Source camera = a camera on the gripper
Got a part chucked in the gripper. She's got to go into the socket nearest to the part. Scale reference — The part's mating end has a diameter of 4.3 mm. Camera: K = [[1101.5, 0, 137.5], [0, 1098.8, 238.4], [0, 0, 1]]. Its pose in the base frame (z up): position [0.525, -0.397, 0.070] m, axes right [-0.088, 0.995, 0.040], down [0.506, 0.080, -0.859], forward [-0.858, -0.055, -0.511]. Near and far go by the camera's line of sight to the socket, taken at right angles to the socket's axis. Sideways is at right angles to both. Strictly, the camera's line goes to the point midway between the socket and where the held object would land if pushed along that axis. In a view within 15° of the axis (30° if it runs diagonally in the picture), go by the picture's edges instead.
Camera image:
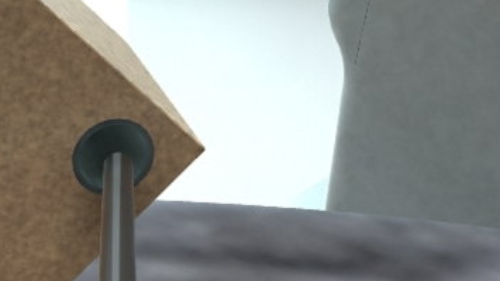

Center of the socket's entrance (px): (113, 157)
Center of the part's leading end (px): (118, 162)
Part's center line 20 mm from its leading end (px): (117, 237)
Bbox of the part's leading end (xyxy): [104, 149, 133, 175]

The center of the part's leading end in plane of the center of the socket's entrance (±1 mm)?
Yes
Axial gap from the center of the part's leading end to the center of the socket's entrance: 0.7 mm
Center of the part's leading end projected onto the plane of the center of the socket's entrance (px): (117, 159)
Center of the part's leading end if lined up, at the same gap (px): (114, 160)

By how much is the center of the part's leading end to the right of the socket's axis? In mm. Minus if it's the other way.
0.3

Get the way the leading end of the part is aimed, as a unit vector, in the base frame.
[-1.00, -0.10, 0.00]

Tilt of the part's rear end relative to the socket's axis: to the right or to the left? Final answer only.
Left

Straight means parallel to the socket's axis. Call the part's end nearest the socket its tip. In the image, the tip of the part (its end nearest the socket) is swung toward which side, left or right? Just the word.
right

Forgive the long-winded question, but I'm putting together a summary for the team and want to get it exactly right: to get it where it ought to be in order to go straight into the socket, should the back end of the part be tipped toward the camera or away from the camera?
Away

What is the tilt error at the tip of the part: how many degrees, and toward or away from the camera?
7° away from the camera

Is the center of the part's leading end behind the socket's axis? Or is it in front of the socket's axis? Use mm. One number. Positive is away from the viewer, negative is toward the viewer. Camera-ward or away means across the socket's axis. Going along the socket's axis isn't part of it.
0.6

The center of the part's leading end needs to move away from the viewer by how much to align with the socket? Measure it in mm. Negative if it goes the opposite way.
-0.6

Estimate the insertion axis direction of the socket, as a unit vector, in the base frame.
[-0.94, -0.35, 0.00]
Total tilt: 15 deg
